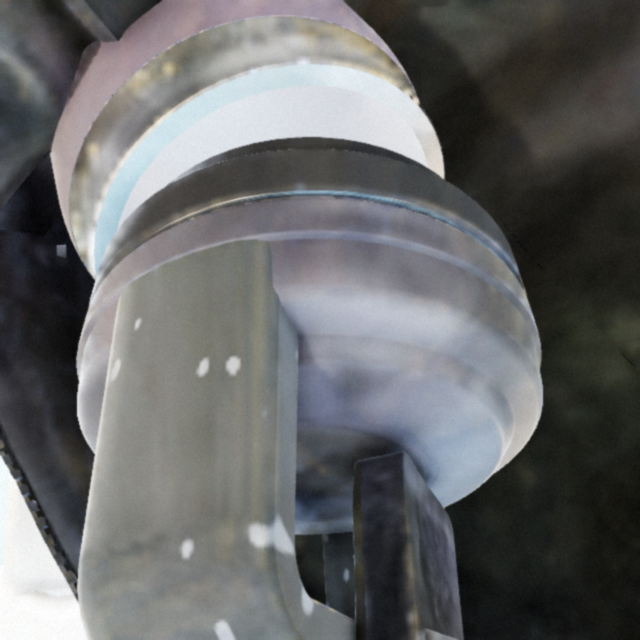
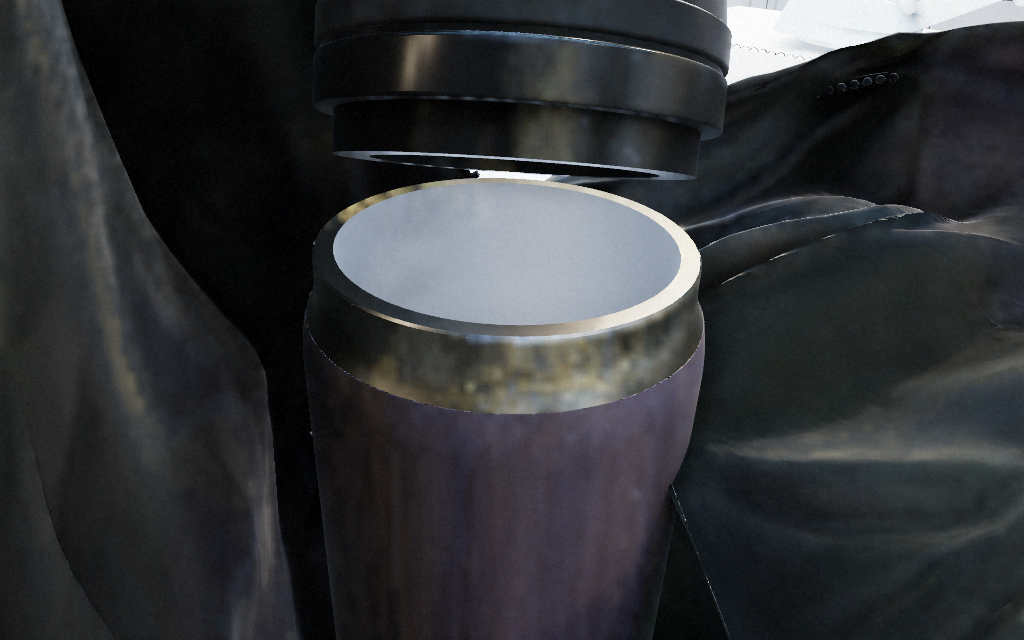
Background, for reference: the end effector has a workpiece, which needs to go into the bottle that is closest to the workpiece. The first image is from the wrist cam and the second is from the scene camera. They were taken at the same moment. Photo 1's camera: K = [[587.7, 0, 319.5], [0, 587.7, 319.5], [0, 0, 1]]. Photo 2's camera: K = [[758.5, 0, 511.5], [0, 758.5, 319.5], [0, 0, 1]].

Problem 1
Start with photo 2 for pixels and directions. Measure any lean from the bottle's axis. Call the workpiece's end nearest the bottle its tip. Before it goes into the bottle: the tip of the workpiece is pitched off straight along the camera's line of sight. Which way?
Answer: Toward the lens

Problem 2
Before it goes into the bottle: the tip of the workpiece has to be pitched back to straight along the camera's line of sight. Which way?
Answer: Away from the lens

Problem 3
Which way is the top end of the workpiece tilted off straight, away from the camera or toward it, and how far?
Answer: Away from the camera, 20 degrees

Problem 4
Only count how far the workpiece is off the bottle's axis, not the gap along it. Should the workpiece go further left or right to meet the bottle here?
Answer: left

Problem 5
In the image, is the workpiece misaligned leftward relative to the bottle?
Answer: No

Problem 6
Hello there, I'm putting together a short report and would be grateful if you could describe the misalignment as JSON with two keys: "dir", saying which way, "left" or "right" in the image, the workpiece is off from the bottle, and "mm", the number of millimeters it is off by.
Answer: {"dir": "right", "mm": 0.7}

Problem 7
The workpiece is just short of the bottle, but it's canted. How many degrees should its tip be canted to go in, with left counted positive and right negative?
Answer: -2°

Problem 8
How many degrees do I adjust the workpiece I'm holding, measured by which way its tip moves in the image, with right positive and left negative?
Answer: 2°

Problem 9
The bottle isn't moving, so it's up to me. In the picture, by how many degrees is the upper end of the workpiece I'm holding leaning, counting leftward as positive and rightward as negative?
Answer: -2°
